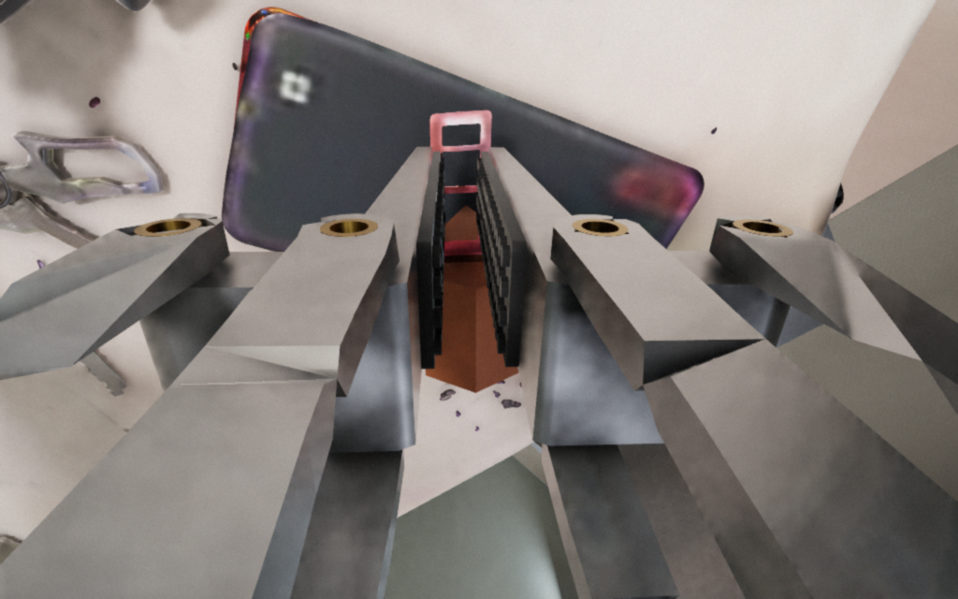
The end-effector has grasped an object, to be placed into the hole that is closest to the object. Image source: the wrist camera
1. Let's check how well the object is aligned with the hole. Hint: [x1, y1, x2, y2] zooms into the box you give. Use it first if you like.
[350, 60, 580, 290]
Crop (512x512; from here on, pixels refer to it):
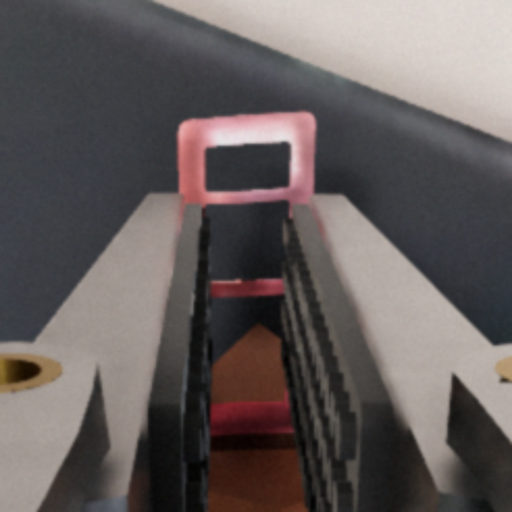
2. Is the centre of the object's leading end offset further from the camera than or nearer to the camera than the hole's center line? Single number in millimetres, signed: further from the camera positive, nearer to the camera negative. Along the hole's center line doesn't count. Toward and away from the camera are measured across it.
-2.2
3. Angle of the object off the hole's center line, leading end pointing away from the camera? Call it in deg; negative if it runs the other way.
-9
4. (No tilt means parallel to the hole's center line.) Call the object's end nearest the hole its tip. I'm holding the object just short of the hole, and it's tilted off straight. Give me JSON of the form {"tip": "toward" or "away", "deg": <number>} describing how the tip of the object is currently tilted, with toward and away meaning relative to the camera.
{"tip": "toward", "deg": 9}
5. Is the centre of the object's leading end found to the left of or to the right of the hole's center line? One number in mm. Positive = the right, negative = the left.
-3.8
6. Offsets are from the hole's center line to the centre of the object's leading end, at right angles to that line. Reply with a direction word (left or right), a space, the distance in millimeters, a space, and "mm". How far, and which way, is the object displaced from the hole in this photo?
left 3.8 mm
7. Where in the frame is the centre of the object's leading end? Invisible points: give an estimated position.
(243, 435)
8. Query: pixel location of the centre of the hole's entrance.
(272, 440)
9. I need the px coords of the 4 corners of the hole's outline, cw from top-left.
(194, 434), (347, 430), (351, 447), (193, 451)
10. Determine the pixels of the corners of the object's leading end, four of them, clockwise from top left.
(182, 435), (305, 432), (305, 434), (181, 437)
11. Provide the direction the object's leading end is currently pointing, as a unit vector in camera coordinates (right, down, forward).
[0.00, 0.92, 0.39]
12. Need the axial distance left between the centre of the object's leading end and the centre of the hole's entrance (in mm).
2.0 mm
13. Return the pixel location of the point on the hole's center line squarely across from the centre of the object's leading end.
(272, 427)
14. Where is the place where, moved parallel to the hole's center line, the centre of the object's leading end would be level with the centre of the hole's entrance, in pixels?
(244, 448)
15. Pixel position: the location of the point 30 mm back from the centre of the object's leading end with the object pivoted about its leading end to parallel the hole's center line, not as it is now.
(239, 205)
